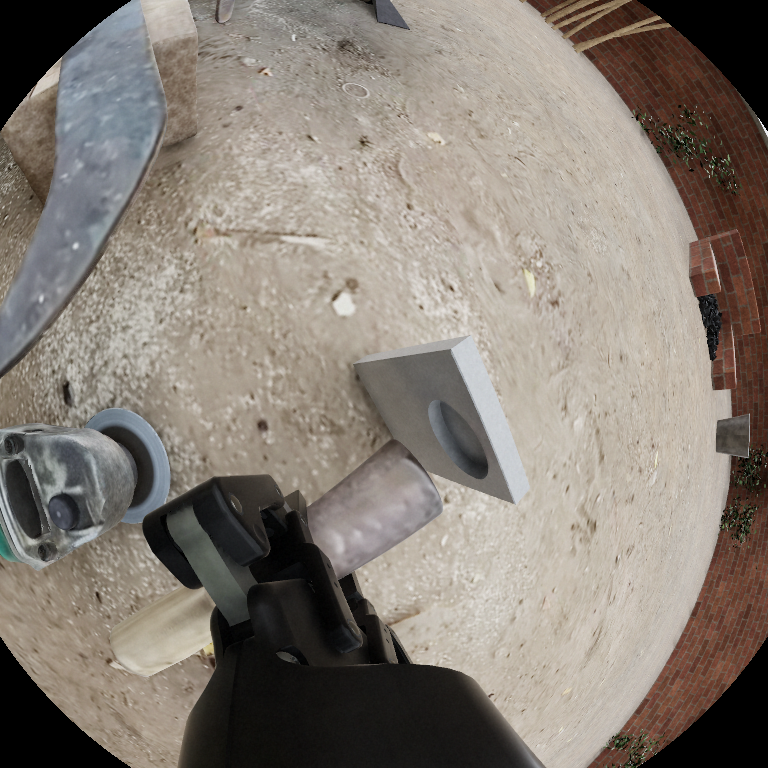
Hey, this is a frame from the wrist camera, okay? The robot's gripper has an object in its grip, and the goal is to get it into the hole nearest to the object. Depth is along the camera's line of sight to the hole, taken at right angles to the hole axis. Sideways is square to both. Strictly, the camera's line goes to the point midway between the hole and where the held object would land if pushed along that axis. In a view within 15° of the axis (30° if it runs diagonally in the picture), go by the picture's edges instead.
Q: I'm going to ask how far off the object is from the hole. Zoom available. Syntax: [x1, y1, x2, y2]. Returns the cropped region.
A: [70, 230, 540, 700]
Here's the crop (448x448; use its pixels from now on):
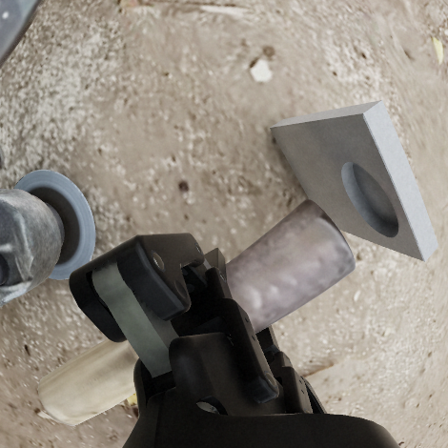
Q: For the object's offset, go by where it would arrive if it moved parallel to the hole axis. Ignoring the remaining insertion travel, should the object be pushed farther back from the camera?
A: No.
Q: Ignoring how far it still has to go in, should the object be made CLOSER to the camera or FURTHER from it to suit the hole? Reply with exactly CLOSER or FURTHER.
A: CLOSER
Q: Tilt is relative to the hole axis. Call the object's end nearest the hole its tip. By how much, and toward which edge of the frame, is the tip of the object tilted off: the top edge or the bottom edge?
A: 2° toward the bottom edge
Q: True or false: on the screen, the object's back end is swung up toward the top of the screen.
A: True
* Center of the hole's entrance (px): [369, 201]
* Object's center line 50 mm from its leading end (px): [264, 284]
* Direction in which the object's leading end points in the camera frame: [0.78, -0.50, 0.38]
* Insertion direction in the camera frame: [0.76, -0.52, 0.39]
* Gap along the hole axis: 28 mm
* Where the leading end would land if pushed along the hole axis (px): [361, 208]
